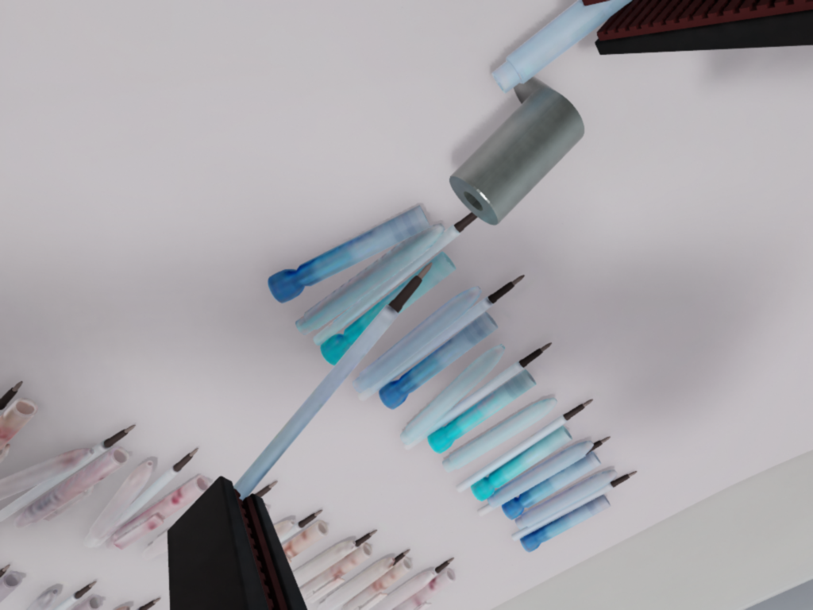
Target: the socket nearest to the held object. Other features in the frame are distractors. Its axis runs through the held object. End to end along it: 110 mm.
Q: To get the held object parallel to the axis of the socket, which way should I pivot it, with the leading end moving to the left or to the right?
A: Right
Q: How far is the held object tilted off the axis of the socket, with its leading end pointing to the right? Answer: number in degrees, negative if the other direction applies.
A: -4
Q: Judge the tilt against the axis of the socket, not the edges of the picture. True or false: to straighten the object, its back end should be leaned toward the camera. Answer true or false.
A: false
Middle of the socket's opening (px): (473, 201)
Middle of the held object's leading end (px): (432, 262)
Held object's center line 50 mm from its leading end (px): (335, 377)
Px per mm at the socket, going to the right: 2.9
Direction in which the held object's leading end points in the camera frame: [0.63, -0.76, 0.16]
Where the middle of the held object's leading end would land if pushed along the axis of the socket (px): (483, 210)
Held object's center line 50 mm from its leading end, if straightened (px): (328, 368)
